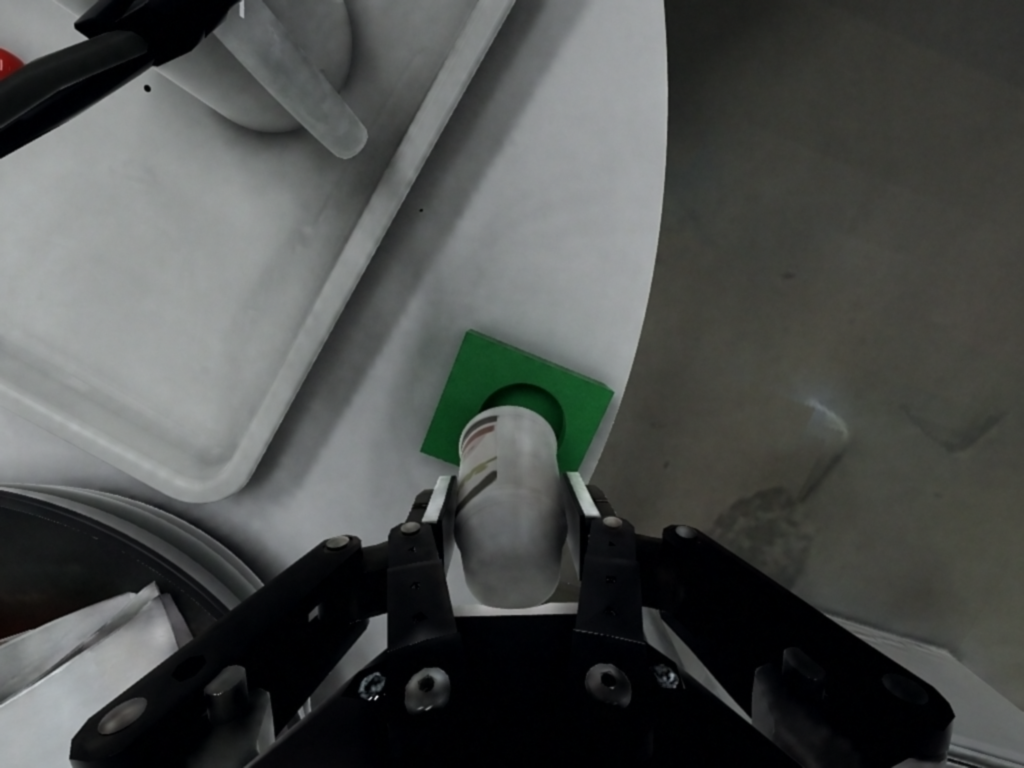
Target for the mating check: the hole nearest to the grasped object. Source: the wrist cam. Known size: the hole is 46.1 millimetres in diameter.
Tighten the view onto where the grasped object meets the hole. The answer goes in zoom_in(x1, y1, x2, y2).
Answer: zoom_in(310, 350, 660, 700)
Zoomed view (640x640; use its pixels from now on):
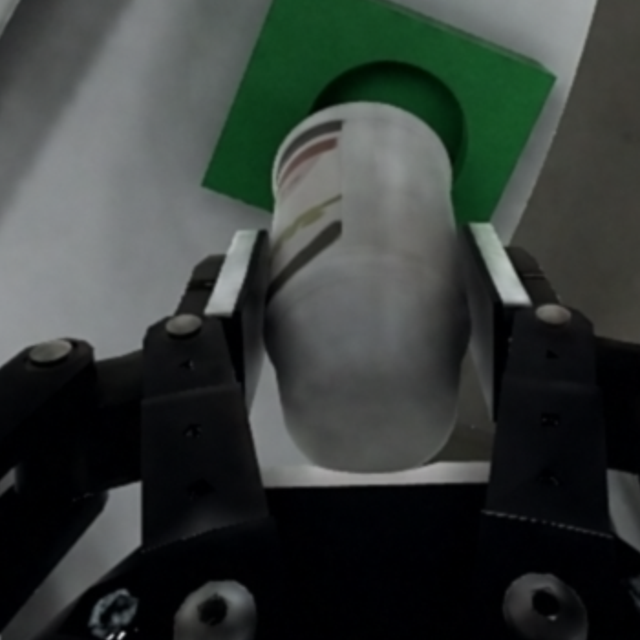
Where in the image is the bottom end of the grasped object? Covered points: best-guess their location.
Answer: [362, 176]
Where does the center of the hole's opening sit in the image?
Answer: [385, 141]
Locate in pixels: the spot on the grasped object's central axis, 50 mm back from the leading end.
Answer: [367, 333]
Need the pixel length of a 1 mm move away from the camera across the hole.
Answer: 3.4
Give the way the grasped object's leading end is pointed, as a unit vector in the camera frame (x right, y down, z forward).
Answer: [-0.03, -0.45, 0.89]
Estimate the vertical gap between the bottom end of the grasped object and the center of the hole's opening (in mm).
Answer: 24.1 mm
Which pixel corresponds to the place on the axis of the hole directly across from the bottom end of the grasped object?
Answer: [389, 170]
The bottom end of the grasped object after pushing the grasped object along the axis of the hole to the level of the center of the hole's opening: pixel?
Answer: [361, 147]
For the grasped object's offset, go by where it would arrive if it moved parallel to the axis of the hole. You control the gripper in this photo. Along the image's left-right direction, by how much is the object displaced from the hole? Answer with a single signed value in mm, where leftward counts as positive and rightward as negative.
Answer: +6.8 mm
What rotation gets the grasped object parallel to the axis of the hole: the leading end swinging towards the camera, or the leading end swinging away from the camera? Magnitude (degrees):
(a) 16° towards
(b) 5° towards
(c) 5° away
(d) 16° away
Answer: d
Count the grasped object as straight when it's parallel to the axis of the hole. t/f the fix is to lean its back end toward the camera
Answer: true
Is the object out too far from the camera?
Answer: Yes
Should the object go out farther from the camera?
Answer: No
